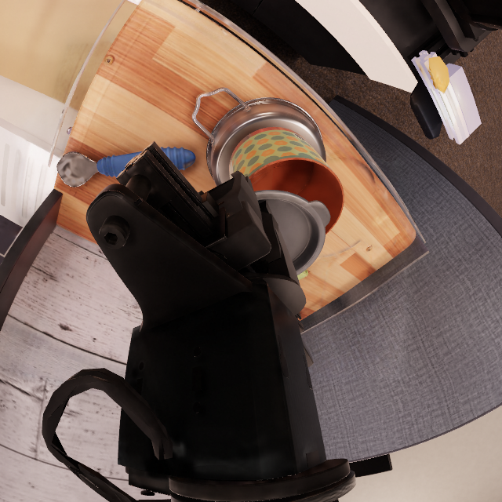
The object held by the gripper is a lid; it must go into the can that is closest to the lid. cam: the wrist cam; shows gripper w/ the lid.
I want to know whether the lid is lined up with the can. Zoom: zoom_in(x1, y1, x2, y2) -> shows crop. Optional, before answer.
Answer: zoom_in(110, 70, 390, 350)
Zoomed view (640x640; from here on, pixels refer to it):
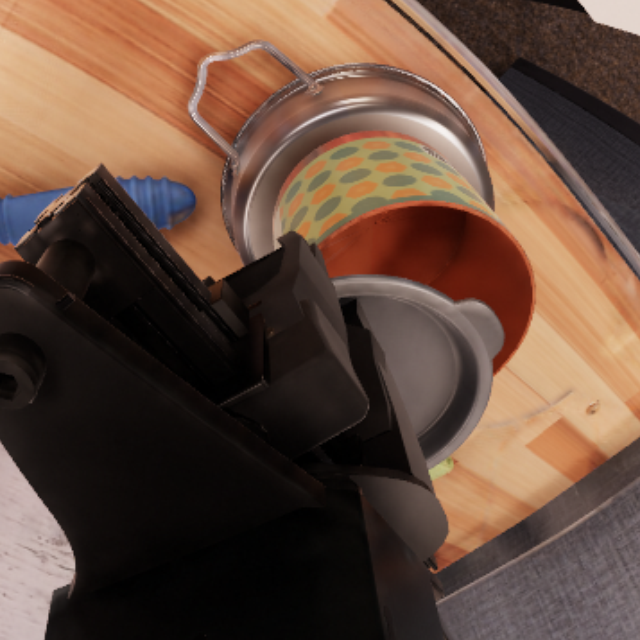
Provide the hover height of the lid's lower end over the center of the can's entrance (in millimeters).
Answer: 10.0 mm
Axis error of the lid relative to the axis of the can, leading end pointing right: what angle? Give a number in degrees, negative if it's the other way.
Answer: -1
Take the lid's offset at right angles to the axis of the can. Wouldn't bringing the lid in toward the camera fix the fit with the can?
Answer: Yes
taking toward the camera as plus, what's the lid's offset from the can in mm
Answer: -5.7 mm
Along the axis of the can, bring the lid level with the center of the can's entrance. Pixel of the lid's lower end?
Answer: x=345, y=359
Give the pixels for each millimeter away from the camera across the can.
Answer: 3.3
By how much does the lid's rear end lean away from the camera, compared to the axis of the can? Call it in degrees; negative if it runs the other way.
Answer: -1
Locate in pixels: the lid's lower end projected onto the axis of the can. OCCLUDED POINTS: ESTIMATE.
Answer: x=423, y=346
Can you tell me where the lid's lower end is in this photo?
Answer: x=350, y=385
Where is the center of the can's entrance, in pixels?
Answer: x=414, y=321
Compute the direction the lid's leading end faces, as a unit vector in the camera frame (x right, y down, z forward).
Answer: [-0.10, -0.68, 0.72]
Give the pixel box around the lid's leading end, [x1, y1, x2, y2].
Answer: [235, 286, 460, 462]
